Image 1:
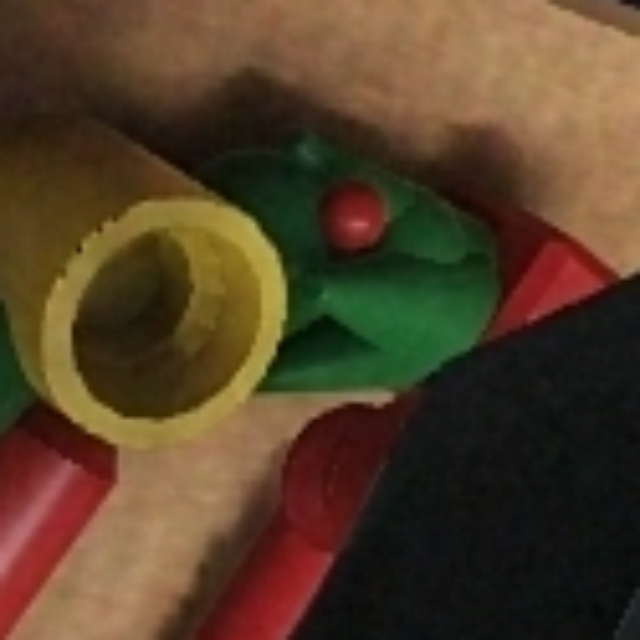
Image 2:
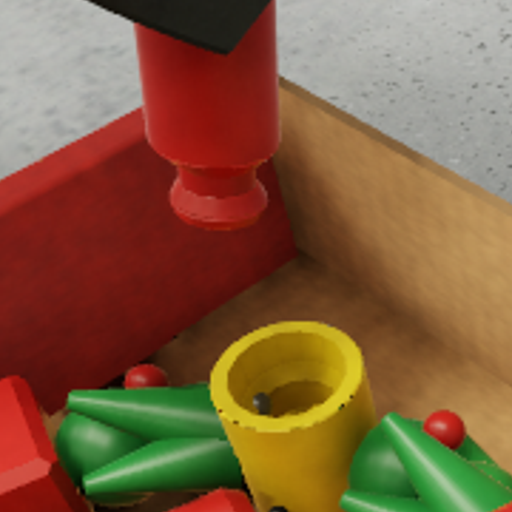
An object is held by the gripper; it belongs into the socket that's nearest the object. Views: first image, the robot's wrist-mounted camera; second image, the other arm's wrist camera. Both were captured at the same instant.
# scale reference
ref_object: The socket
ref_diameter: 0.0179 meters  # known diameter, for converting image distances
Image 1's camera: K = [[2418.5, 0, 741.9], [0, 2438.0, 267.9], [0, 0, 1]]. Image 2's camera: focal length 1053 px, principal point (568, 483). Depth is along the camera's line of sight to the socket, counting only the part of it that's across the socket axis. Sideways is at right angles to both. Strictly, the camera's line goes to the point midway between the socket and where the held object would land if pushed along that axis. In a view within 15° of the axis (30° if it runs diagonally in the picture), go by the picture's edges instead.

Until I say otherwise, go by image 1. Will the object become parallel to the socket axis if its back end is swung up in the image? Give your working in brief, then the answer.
Leading end at (338, 476)
10 mm back along its center line: (412, 494)
If it were straight, that would be at (402, 524)
The difference has a component of 29.8 px up in the image
At about 13.06 px/mm, that's 29.8 / 13.06 = 2.3 mm
Its back end leans asin(2.3 / 10) = 13° that way, so its leading end points down in the image
Answer: no
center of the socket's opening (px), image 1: (169, 323)
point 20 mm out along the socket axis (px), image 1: (275, 402)
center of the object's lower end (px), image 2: (220, 210)
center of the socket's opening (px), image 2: (287, 372)
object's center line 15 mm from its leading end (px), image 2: (211, 99)
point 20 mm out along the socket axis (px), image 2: (255, 275)
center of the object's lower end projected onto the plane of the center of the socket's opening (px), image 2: (277, 378)
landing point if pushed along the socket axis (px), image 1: (160, 340)
